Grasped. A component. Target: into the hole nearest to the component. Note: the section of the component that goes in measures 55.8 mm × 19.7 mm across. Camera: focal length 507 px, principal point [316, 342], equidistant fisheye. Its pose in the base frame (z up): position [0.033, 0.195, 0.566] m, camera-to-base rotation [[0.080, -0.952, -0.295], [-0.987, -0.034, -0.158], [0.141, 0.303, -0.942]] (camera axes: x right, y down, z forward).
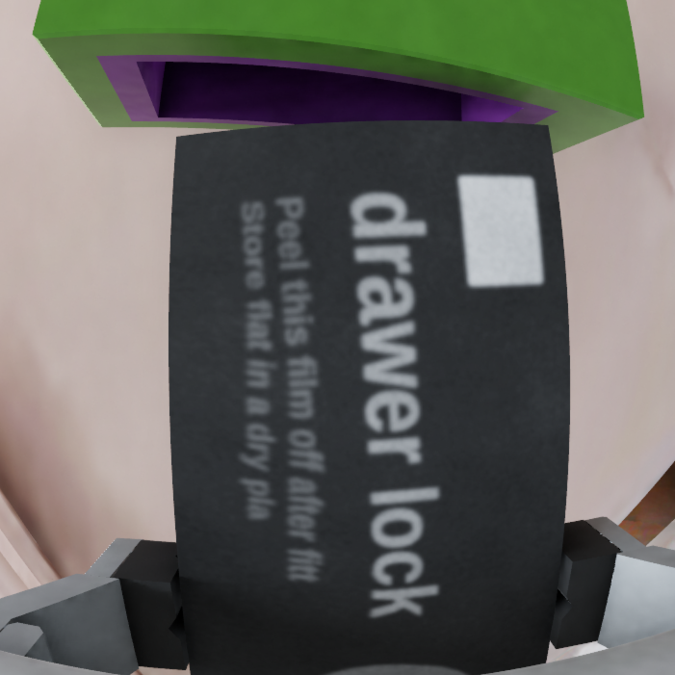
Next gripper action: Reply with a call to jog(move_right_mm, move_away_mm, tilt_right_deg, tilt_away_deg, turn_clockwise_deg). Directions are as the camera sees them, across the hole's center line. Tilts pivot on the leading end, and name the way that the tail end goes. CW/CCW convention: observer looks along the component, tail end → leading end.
jog(-5.9, 4.7, -5, 0, 10)
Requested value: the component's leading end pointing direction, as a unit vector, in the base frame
[0.97, 0.08, -0.24]
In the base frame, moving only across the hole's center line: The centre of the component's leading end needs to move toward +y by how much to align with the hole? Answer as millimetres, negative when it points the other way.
4.8
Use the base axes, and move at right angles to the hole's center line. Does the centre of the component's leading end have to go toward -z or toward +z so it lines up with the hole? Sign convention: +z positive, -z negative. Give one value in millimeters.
-5.6
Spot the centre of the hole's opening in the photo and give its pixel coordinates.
[328, 103]
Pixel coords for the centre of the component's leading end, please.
[363, 138]
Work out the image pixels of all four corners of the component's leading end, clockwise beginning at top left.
[176, 127], [548, 125], [503, 159], [206, 164]
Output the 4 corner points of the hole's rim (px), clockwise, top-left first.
[136, 61], [523, 108], [462, 146], [158, 117]
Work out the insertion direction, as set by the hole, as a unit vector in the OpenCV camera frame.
[0.05, -1.00, -0.08]
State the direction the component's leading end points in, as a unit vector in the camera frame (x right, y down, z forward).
[-0.03, -1.00, -0.07]
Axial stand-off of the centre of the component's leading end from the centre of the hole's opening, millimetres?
7.9 mm
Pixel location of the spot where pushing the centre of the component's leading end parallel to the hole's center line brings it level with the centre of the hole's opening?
[364, 93]
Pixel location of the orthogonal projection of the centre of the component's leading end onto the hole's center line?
[326, 146]
